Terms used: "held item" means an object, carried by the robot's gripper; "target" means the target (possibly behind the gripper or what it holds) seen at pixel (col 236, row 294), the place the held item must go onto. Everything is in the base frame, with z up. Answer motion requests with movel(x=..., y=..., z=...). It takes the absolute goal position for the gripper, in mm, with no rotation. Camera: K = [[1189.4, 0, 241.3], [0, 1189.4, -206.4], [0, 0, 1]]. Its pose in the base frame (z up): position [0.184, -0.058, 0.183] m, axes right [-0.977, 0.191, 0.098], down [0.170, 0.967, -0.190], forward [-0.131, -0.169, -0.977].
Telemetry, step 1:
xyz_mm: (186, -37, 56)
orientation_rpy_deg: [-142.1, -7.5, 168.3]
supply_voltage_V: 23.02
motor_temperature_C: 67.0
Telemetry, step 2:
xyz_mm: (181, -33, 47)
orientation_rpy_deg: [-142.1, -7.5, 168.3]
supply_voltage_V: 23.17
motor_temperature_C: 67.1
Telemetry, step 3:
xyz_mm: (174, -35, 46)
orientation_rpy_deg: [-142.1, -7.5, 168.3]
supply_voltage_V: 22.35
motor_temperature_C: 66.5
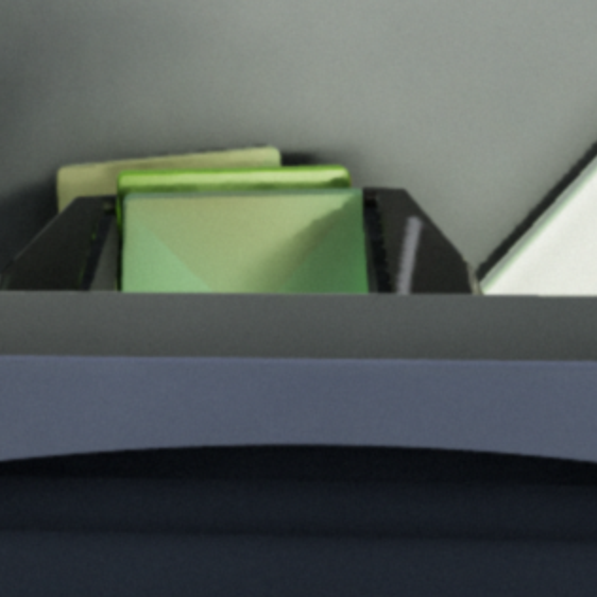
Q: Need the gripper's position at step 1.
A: (186, -37, 56)
